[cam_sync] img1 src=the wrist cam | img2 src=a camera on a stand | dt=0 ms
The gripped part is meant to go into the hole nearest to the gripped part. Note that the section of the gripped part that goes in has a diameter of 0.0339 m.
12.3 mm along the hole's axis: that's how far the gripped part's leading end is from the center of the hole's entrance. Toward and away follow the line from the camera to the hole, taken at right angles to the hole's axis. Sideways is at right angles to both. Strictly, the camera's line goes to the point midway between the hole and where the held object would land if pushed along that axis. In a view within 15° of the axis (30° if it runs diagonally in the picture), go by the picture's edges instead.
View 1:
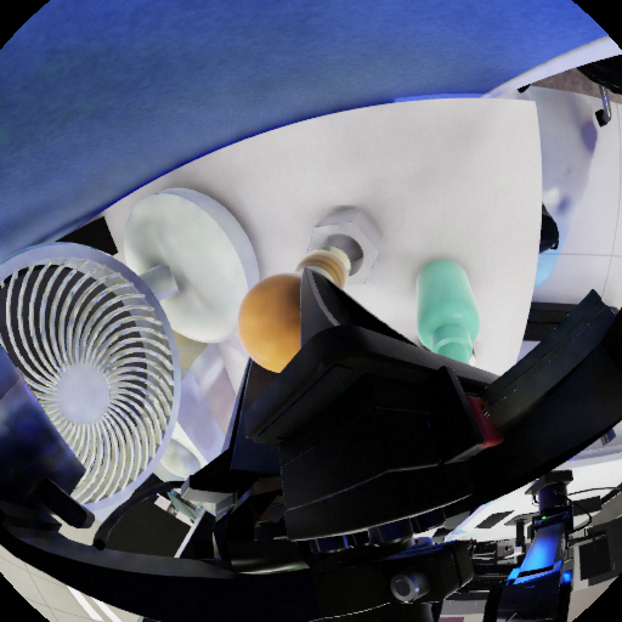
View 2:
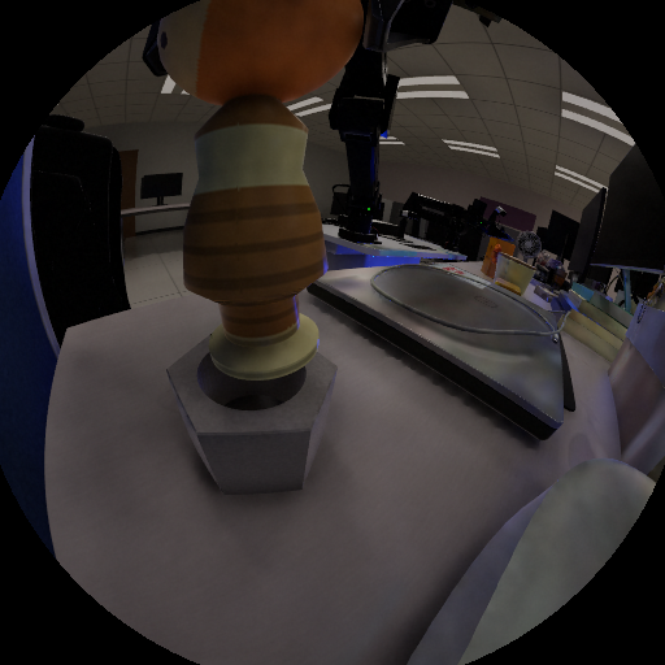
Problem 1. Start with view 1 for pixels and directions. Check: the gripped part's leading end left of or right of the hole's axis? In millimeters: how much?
3.2 mm left
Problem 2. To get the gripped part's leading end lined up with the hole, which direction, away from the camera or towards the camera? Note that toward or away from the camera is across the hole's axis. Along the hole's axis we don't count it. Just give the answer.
Towards
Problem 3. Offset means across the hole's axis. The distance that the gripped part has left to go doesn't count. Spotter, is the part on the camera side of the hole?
No
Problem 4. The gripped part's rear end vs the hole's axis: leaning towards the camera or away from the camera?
Towards
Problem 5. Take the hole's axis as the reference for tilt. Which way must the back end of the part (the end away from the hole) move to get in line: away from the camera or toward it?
Away from the camera
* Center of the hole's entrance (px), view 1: (340, 256)
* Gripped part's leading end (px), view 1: (329, 265)
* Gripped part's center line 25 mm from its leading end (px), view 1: (320, 277)
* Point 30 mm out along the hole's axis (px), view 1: (329, 274)
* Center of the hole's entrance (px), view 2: (251, 368)
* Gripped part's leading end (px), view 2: (264, 342)
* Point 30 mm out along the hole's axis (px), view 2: (250, 274)
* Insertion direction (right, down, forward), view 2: [-0.15, 0.86, 0.49]
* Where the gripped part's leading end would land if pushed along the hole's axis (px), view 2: (264, 376)
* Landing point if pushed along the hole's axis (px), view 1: (333, 258)
